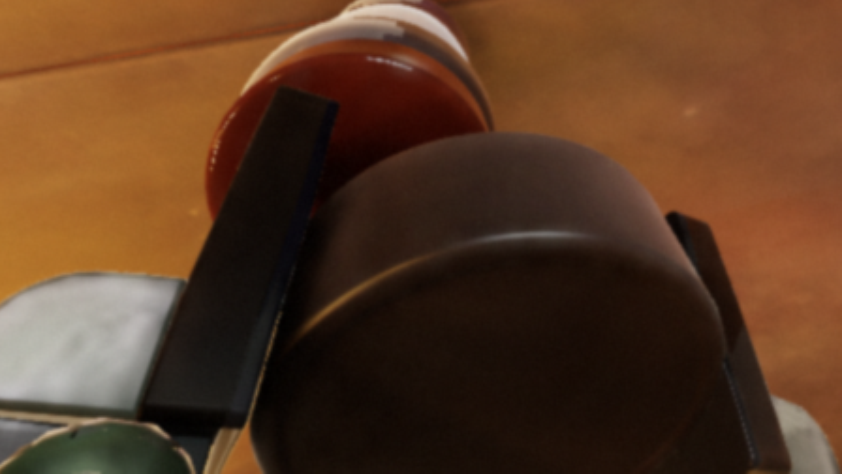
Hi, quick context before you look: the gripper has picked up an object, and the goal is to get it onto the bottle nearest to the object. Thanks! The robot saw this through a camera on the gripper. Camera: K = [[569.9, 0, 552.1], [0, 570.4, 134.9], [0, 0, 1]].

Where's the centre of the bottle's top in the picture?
(357, 195)
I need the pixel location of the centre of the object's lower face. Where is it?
(487, 290)
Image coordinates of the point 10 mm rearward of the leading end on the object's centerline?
(497, 352)
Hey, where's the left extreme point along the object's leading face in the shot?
(282, 300)
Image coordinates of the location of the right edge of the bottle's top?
(499, 199)
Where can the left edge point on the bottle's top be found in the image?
(199, 191)
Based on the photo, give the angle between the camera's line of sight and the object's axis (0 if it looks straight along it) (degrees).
46°
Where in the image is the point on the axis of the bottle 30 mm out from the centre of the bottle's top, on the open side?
(318, 323)
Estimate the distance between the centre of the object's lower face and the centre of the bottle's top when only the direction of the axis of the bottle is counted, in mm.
13.4 mm
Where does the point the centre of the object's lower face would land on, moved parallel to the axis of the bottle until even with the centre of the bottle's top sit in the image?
(480, 242)
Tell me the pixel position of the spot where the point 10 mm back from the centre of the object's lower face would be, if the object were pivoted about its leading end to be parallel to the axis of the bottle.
(495, 338)
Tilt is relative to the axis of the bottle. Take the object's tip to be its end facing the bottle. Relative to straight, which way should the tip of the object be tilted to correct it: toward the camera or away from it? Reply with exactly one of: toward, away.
away
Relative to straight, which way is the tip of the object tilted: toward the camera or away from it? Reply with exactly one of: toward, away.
toward
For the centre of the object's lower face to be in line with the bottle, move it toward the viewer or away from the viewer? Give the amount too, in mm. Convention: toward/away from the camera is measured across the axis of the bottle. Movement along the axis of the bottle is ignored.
toward, 7.3 mm
